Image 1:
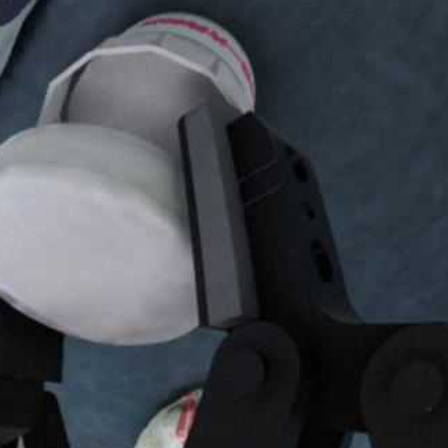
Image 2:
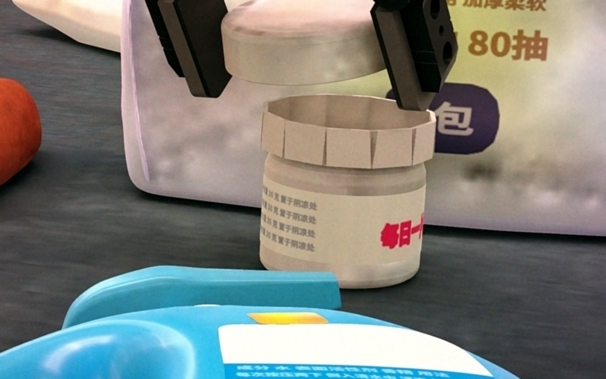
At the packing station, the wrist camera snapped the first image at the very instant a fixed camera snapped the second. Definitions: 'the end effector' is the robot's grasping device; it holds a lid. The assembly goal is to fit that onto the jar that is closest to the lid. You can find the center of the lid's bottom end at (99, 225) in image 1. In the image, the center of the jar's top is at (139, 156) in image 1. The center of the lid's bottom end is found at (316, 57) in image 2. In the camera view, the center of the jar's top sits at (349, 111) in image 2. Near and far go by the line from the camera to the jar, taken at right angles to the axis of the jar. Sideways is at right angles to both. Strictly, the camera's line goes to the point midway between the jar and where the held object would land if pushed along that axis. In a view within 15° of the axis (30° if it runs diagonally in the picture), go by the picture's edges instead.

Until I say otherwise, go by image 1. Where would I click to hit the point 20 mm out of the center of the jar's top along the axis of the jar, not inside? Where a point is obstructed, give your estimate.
(109, 206)
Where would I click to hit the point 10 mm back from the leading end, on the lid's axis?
(83, 262)
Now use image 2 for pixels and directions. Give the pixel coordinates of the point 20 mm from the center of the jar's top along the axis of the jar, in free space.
(353, 43)
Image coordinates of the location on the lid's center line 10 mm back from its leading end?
(313, 24)
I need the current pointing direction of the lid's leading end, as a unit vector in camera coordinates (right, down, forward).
[0.10, 0.94, 0.34]
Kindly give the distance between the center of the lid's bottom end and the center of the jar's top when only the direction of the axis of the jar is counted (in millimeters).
15.1 mm
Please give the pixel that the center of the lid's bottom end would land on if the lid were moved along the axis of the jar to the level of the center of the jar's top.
(313, 109)
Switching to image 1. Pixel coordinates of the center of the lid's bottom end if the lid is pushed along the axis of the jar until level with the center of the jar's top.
(121, 188)
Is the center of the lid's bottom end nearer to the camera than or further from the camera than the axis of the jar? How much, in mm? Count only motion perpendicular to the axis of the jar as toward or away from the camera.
Further, 10.3 mm
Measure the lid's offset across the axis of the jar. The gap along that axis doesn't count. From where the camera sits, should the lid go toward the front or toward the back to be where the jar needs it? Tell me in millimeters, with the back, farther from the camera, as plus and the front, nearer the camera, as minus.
-10.3 mm
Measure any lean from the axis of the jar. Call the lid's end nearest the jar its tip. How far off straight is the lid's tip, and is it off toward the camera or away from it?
8°, toward the camera
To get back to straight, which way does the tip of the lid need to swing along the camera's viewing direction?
Away from the camera
